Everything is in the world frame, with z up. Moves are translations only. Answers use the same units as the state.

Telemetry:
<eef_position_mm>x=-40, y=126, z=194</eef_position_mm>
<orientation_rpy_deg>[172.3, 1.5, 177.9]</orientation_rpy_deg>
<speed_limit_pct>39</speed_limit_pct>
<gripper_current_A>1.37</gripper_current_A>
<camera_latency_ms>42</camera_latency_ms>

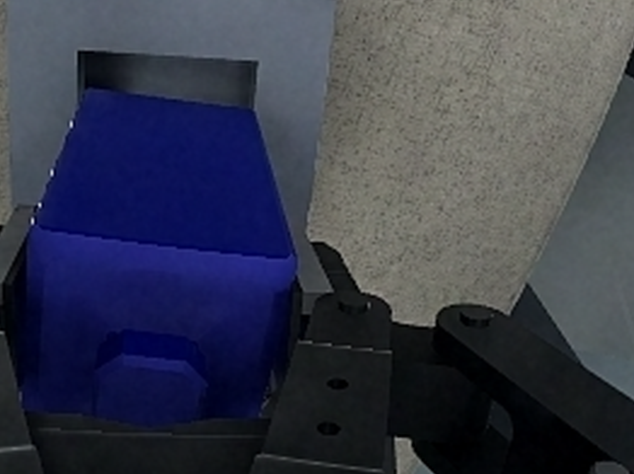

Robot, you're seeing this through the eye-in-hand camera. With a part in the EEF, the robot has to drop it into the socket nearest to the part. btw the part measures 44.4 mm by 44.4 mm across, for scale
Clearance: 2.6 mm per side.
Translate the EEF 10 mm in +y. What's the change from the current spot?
x=0, y=10, z=0
